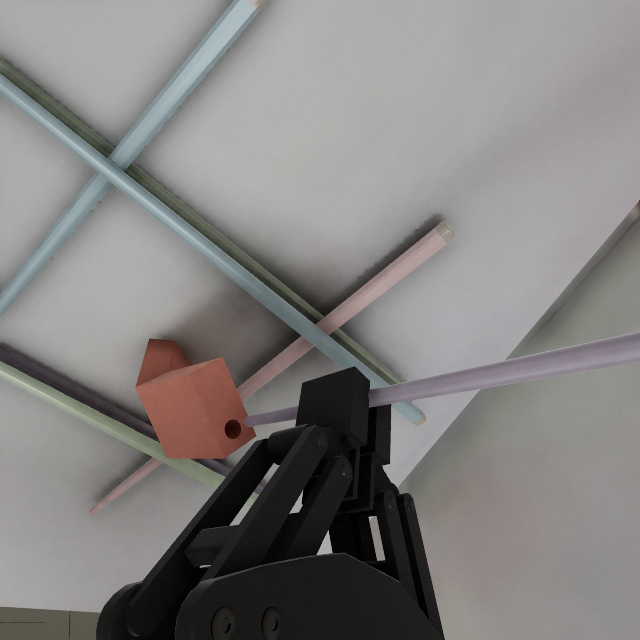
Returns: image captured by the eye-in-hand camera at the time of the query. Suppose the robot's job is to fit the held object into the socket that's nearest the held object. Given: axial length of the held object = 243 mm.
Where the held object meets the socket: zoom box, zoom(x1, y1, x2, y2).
zoom(210, 380, 310, 480)
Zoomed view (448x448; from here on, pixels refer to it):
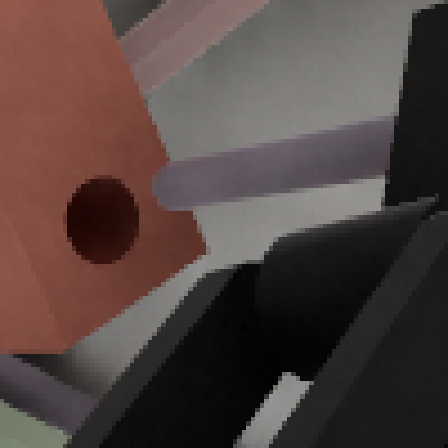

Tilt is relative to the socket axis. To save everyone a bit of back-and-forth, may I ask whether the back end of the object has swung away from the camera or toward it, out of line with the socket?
Away

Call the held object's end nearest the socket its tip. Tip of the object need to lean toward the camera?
No

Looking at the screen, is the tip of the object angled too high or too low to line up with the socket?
Too low

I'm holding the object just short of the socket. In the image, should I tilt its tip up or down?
Up

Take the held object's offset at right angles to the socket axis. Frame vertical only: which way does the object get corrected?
Toward the bottom

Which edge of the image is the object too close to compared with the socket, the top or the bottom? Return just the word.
top
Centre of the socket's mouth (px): (102, 220)
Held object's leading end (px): (163, 188)
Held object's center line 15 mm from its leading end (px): (312, 160)
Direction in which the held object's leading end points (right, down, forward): [-0.79, 0.25, 0.56]
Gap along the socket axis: 8.3 mm
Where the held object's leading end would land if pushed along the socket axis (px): (101, 194)
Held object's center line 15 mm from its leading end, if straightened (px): (287, 177)
